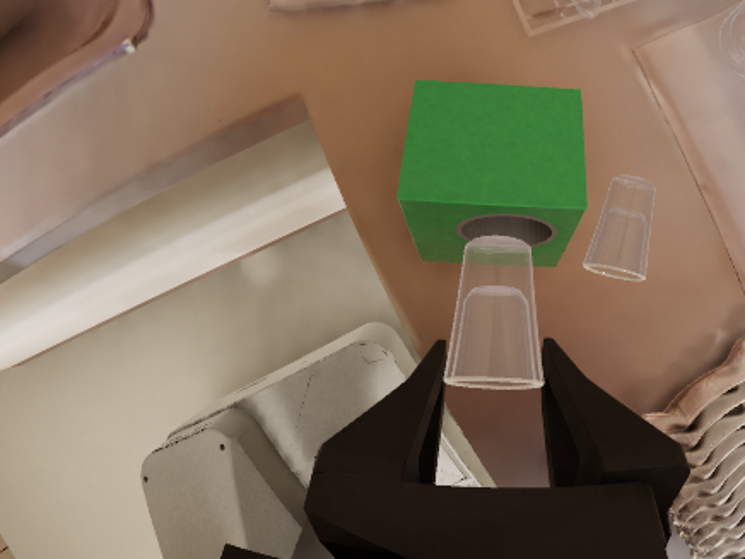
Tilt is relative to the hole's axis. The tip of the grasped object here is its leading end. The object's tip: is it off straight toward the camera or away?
Away, by 3°.
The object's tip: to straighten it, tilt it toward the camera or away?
Toward, by 3°.
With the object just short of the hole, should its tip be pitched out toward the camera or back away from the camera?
Out toward the camera
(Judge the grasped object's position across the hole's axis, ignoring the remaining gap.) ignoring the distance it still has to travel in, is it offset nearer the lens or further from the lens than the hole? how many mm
further from the lens, 11 mm
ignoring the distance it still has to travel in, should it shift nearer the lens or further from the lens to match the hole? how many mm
nearer the lens, 11 mm
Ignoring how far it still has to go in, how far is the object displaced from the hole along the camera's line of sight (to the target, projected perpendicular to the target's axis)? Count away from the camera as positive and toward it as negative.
+11 mm
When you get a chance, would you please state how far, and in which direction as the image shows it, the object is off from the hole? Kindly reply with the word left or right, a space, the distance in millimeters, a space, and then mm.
left 3 mm
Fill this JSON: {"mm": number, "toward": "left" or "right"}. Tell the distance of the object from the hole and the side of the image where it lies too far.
{"mm": 3, "toward": "left"}
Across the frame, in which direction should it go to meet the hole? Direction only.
right
